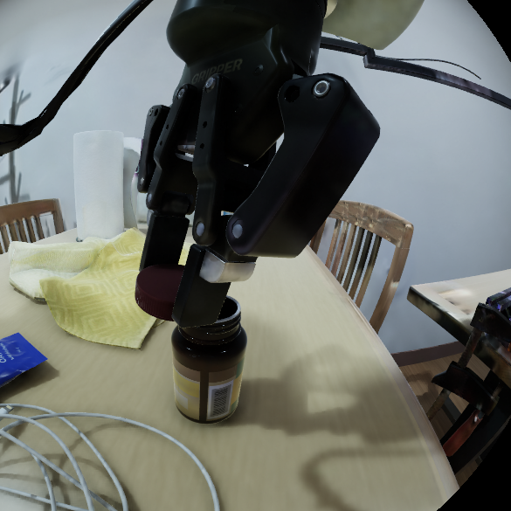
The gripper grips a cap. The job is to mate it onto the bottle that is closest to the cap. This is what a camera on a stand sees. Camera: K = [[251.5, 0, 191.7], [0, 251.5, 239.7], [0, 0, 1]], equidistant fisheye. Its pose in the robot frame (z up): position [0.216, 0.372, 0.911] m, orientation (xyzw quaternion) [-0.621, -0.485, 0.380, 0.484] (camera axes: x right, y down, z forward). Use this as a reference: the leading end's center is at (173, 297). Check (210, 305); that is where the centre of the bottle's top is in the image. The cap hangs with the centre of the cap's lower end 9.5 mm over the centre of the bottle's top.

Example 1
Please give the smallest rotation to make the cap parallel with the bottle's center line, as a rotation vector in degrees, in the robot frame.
[6, -7, 0]
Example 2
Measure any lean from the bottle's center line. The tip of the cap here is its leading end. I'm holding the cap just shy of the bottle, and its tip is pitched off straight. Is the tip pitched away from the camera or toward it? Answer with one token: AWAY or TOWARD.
AWAY
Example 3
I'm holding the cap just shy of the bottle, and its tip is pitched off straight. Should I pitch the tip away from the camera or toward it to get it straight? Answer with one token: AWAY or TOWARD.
TOWARD
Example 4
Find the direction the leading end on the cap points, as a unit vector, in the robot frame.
[-0.13, -0.11, -0.99]
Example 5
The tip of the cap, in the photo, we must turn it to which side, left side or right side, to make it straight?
right
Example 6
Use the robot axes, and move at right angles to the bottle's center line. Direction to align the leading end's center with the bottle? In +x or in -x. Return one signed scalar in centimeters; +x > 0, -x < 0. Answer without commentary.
-0.31
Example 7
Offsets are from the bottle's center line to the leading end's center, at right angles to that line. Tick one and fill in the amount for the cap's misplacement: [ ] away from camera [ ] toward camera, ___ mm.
Toward camera, 8.3 mm
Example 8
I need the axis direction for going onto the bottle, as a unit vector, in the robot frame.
[0.00, 0.00, -1.00]
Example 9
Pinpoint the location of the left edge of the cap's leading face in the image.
(135, 292)
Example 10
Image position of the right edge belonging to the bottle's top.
(240, 305)
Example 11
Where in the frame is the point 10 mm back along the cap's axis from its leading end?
(175, 281)
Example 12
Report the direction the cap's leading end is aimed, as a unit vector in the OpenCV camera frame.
[-0.13, 0.93, 0.33]
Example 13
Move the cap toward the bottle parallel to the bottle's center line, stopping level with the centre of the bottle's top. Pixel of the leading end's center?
(174, 313)
